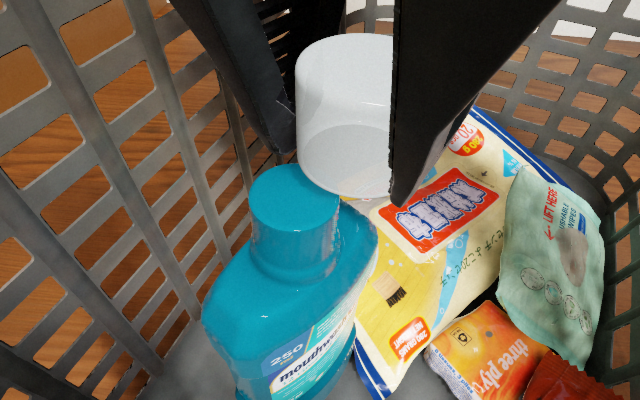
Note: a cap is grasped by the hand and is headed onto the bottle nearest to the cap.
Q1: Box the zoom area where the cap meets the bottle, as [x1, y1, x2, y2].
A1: [250, 0, 560, 310]
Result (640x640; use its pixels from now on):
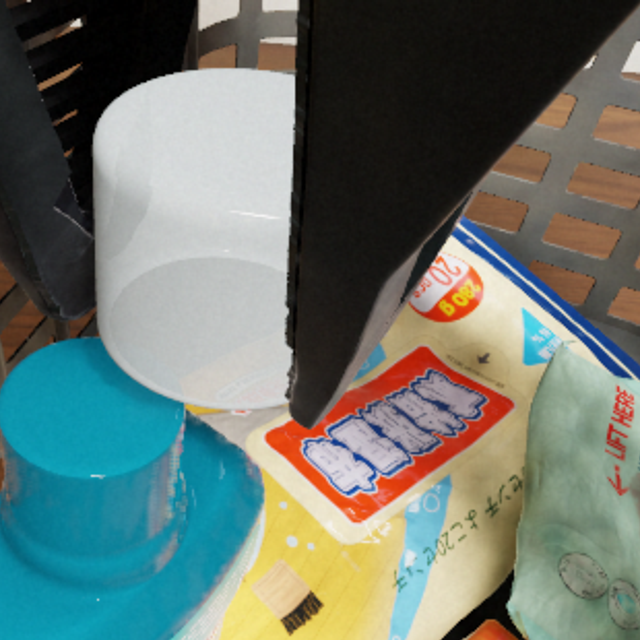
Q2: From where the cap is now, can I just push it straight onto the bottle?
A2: No. Swing the cap's upper end 4° nearer to the camera, pivoting on its leading end. Shift the cap 17.0 mm to the left and 4.9 mm nearer to the camera. Then guide it straight on.
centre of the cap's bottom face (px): (223, 323)
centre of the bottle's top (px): (91, 397)
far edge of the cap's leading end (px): (221, 250)
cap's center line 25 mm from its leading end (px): (246, 144)
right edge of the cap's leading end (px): (350, 330)
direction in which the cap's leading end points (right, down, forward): [-0.03, 0.70, 0.71]
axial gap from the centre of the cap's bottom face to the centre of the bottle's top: 10.6 mm
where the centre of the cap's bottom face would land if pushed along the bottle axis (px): (216, 378)
